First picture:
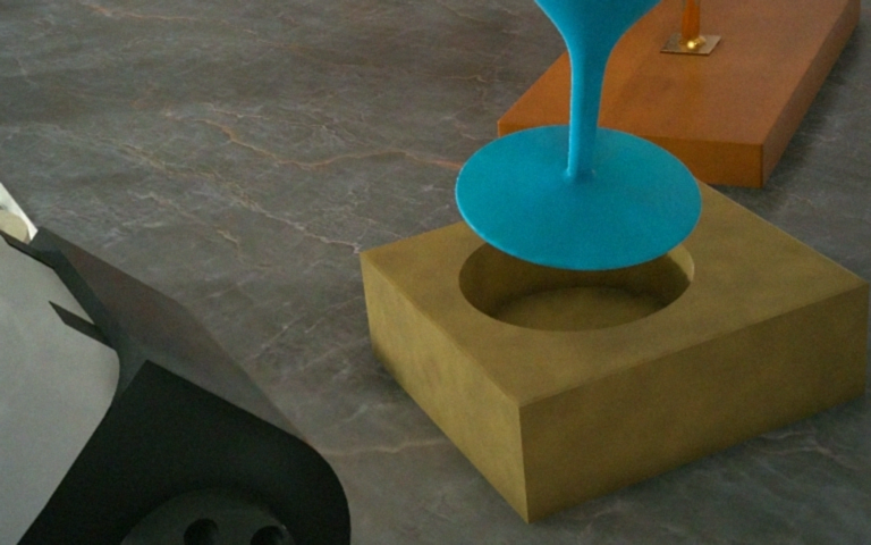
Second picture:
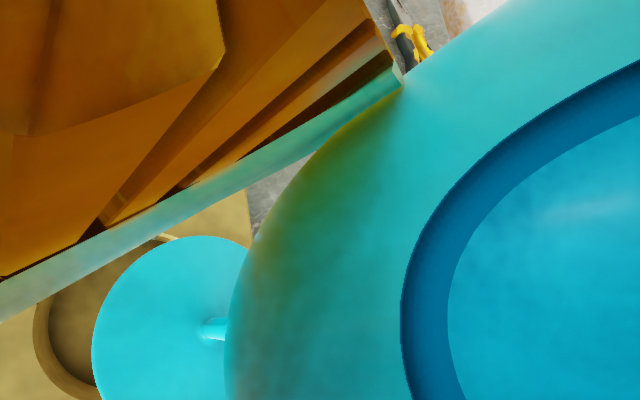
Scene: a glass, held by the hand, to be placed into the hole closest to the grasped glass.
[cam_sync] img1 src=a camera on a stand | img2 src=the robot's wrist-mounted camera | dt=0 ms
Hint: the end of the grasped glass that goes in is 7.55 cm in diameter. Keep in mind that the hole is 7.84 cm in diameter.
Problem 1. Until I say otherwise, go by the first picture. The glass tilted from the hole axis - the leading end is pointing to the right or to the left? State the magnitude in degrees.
left, 6°

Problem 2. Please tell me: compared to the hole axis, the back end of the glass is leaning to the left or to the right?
right

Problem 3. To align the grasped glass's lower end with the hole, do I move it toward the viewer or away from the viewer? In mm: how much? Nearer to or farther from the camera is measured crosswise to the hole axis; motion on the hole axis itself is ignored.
away, 24.5 mm

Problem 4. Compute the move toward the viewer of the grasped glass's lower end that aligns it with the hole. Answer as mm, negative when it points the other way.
-24.5

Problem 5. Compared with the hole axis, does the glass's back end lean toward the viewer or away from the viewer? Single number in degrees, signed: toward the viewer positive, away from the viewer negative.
10

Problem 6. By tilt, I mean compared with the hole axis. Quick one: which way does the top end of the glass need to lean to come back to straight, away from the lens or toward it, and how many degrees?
Away from the lens, 10°
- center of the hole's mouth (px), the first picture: (575, 271)
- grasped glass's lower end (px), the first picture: (578, 195)
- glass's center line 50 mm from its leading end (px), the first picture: (589, 54)
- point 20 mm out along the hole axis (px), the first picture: (572, 217)
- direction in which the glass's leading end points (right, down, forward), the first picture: [-0.01, 0.78, 0.62]
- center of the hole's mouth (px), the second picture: (138, 312)
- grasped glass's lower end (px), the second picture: (203, 327)
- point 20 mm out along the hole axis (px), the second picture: (138, 314)
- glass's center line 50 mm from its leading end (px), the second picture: (267, 330)
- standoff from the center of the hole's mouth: 39.7 mm
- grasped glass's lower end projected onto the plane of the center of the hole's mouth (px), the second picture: (190, 321)
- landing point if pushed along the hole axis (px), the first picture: (584, 307)

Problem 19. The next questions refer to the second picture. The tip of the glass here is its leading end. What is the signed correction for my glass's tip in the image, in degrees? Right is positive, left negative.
11°

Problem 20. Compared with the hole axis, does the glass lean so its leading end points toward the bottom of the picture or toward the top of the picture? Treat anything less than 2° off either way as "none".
down

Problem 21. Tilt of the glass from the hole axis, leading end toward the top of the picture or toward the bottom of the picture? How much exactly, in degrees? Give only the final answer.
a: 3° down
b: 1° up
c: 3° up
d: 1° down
a
